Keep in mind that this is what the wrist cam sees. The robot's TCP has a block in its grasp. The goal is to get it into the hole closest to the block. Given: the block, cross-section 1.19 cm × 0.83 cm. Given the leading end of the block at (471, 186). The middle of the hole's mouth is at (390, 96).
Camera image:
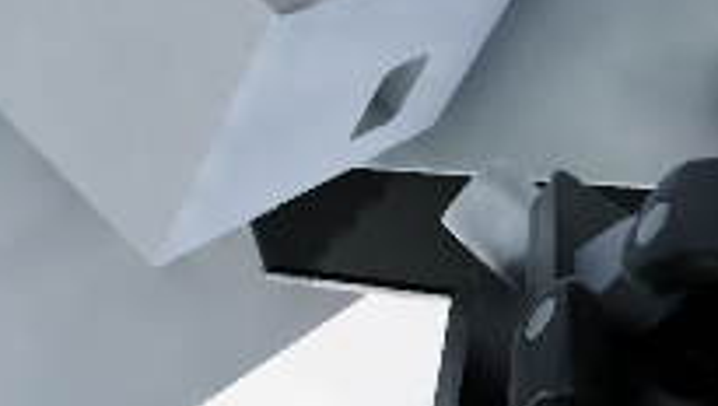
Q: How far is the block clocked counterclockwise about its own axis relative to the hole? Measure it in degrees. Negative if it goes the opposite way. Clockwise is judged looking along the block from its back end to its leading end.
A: -17

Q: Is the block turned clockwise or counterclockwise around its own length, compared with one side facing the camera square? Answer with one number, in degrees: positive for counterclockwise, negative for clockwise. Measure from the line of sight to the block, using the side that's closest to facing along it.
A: 22

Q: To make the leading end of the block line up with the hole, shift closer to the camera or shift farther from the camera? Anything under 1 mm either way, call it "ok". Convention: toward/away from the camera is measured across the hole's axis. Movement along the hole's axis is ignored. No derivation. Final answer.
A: farther

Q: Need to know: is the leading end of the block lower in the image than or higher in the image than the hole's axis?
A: lower

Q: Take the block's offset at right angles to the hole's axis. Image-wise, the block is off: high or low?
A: Low

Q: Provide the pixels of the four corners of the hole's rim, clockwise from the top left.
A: (387, 70), (435, 49), (394, 120), (346, 143)

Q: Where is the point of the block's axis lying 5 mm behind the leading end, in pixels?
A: (495, 209)

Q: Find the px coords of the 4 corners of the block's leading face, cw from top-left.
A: (484, 160), (505, 153), (458, 210), (435, 220)

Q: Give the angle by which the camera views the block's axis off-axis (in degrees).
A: 79°

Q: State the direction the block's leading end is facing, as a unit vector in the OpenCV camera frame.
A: [-0.73, -0.67, 0.17]

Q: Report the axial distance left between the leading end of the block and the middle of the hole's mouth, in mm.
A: 19.2 mm

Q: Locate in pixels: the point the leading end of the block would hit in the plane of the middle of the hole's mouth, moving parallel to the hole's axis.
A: (379, 101)

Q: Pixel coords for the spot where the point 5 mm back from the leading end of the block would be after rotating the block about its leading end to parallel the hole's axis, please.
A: (495, 209)
